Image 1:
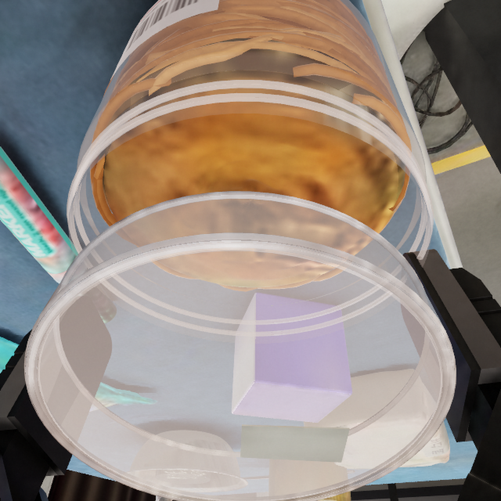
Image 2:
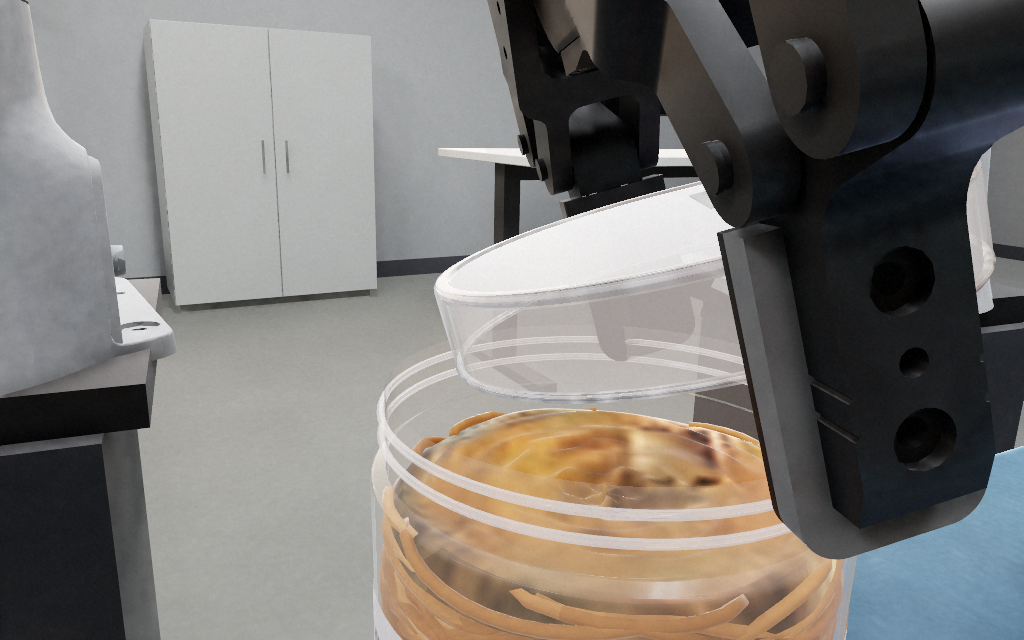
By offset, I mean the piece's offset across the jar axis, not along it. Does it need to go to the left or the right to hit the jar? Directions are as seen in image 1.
right

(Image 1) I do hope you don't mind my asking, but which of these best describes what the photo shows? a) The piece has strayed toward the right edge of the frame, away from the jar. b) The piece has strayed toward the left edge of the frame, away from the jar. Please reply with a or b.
b

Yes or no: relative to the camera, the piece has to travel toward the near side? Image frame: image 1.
Yes

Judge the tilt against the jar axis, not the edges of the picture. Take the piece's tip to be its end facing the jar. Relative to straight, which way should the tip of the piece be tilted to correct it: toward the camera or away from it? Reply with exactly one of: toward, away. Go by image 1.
toward
